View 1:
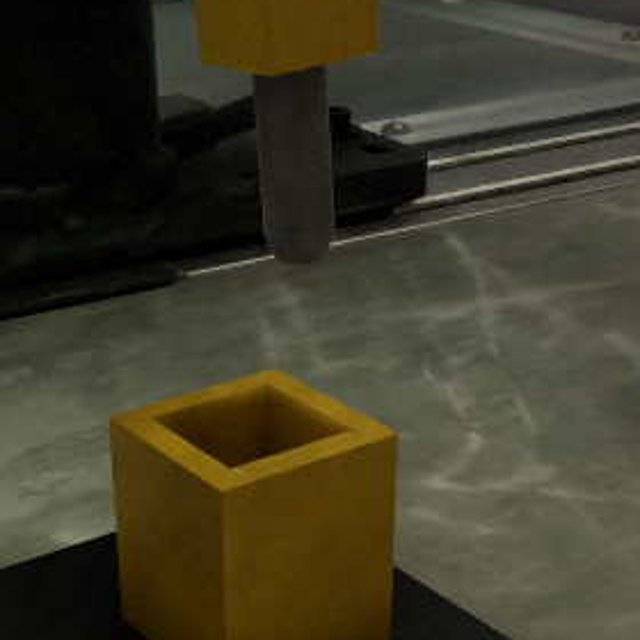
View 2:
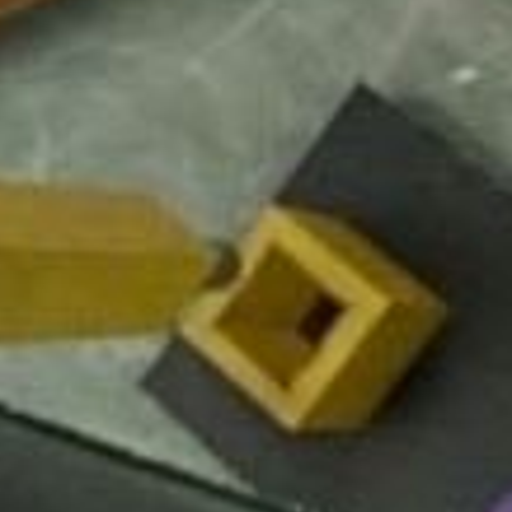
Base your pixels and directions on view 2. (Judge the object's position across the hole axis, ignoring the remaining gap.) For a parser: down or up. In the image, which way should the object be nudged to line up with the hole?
down

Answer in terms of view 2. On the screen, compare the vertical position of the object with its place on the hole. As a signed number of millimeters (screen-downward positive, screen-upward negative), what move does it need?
+6.6 mm

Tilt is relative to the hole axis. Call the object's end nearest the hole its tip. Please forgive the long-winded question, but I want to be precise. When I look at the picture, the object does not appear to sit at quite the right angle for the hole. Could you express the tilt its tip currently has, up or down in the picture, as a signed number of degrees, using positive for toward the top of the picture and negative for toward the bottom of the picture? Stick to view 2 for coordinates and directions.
+4°
